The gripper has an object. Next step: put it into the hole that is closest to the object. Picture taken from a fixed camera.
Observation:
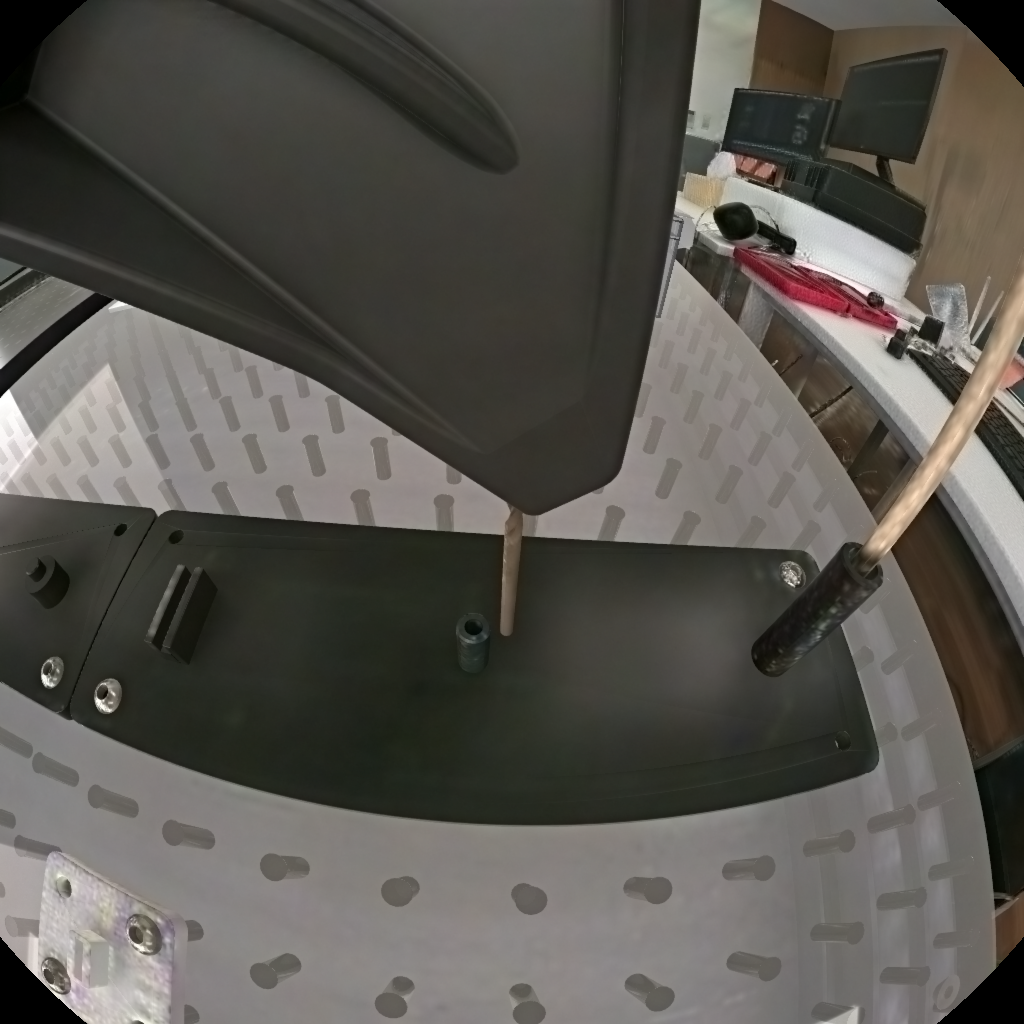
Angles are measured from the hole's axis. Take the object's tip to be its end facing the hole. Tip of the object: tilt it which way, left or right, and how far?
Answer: 2° to the left
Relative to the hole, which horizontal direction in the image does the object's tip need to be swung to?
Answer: Left
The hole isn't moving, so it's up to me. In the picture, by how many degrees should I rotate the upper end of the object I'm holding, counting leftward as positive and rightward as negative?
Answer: -2°
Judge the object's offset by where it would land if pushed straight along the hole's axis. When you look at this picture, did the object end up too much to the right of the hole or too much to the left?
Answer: right
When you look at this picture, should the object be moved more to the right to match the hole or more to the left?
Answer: left
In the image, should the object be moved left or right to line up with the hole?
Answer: Left
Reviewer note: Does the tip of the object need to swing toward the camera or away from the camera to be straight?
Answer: The tip needs to swing 2° toward the camera.
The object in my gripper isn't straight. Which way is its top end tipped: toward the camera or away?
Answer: Toward the camera.
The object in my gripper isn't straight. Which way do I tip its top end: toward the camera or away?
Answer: Away from the camera.
